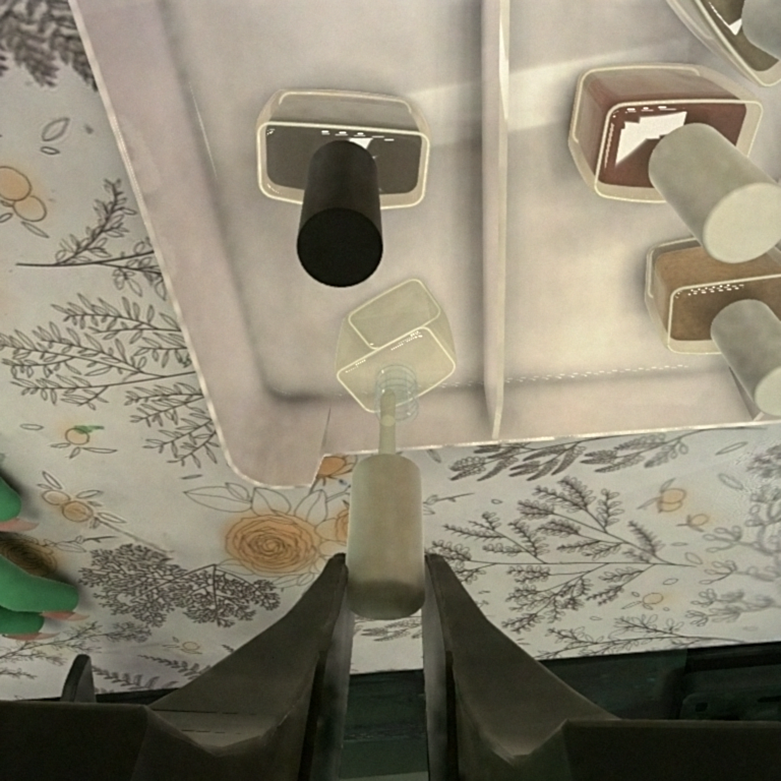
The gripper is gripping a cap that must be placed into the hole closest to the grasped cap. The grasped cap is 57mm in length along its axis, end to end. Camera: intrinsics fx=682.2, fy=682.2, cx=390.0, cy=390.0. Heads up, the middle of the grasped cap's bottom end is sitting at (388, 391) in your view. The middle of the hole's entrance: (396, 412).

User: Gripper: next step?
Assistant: Swing the cap's rear end 4.3 deg towards the camera, pivoting on its leading end. Shift the cap 2.1 mm right and 7.3 mm away from the camera. Then slide it straight in.
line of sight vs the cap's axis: 43.6 deg
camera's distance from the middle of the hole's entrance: 17.5 cm
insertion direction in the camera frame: [-0.01, -0.63, 0.78]
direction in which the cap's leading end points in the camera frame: [0.01, -0.69, 0.73]
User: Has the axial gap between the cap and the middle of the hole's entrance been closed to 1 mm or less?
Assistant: yes
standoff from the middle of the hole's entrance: 0.5 mm
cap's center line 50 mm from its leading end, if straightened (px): (389, 556)
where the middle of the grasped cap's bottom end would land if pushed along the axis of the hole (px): (388, 390)
